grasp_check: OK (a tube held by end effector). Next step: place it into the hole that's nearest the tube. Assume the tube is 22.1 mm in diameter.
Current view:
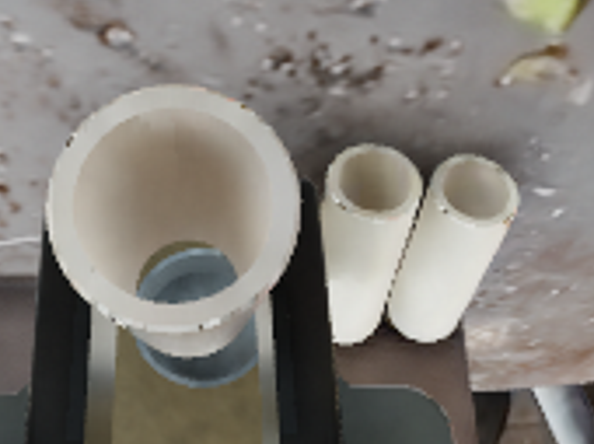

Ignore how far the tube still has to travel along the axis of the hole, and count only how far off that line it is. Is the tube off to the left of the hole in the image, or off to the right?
It's off to the left.
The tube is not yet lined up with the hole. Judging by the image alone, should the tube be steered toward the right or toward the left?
Toward the right
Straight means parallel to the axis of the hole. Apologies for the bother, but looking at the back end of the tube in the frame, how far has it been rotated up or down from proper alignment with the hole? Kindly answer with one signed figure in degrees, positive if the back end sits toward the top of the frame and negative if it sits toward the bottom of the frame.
-7°
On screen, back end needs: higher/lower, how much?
Higher, 7°
